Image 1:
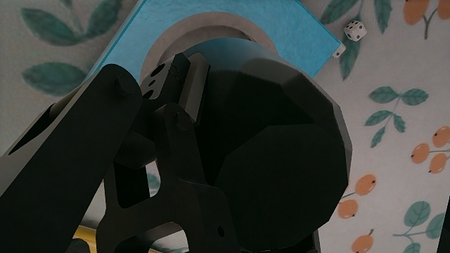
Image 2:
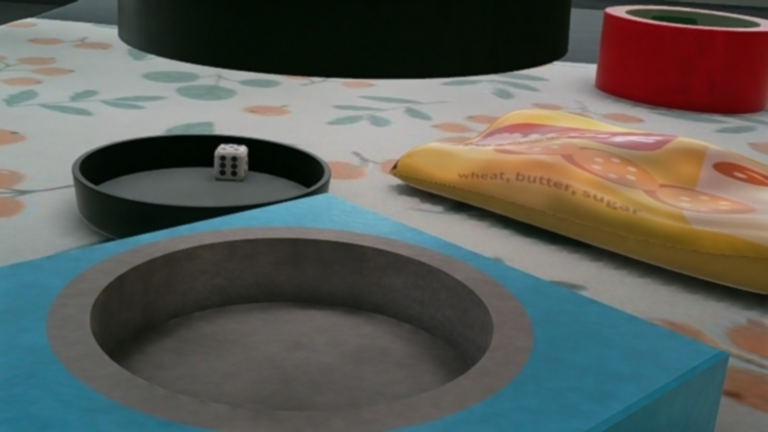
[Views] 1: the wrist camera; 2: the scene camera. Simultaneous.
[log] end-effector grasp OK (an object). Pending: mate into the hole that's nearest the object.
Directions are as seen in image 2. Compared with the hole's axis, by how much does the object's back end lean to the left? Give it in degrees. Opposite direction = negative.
2
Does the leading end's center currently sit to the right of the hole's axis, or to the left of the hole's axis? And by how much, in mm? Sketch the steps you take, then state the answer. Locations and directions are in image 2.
Leading end at [345, 34], hole at [296, 308]
Gap along the axis ≈ 54.4 mm
Pushed straight in, it lands at [330, 318]
Its miss has a component of 34.7 px to the right
Scale that way ≈ 5.17 px/mm
Offset = 34.7 / 5.17 = 6.7 mm
Answer: Right, 6.7 mm
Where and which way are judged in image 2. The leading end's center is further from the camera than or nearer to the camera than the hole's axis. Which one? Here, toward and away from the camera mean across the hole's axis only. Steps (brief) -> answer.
Image 2: leading end at [345, 34], hole at [296, 308]
Image 1: leading end at [225, 116], hole at [214, 87]
Let g be the gap along the axis, d the offset away from image 2's camera, and s the offset to the right in image 2
s ≈ 6.7 mm
In image 2 it looks 47.6 mm out along the axis: 0.91 g + 0.42 d - 0.01 s = 47.6
In image 1 it looks 14.4 mm out along the axis: 0.38 g + 0.84 d - 0.4 s = 14.4
Solving: g = 54.3 mm, d = -4.3 mm
Answer: Nearer
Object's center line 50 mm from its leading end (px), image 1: [262, 166]
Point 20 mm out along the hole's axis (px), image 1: [222, 98]
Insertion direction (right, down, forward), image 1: [-0.25, -0.40, 0.88]
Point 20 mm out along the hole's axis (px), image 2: [299, 211]
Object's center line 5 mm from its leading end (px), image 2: [346, 4]
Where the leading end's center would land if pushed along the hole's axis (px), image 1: [202, 84]
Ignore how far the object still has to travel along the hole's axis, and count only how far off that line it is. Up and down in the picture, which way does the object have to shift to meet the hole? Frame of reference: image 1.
Down
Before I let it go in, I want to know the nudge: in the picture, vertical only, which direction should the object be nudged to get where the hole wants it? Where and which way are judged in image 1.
Down
